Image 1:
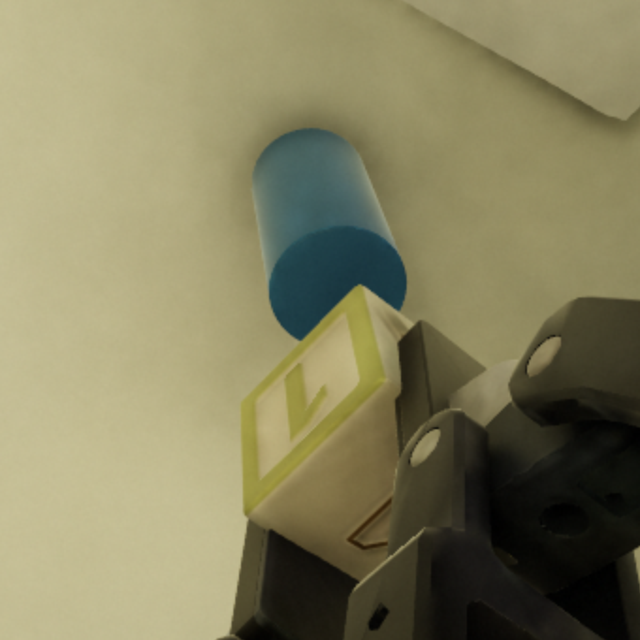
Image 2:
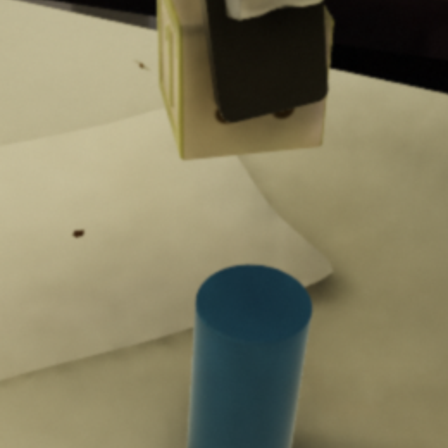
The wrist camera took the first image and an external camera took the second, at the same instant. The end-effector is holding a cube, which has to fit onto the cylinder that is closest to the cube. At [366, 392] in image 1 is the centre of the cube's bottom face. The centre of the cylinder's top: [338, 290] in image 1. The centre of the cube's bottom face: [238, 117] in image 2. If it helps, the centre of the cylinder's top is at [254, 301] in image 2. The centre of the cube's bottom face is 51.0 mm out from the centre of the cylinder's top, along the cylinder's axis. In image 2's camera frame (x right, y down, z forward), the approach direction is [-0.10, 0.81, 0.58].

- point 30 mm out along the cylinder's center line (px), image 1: [359, 365]
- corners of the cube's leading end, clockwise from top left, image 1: [356, 278], [494, 382], [375, 497], [237, 403]
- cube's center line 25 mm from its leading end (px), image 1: [388, 484]
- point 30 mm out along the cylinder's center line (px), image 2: [264, 203]
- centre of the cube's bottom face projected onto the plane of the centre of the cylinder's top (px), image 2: [224, 292]
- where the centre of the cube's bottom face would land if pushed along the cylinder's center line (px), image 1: [328, 257]
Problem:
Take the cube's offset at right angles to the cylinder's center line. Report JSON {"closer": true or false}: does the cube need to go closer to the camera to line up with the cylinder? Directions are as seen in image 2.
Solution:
{"closer": true}
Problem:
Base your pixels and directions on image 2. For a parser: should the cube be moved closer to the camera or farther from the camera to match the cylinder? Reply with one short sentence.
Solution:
It should be moved closer to the camera.
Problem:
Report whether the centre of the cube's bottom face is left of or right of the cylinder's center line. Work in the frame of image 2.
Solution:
left
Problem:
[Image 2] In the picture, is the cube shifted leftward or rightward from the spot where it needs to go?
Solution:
It's shifted leftward.
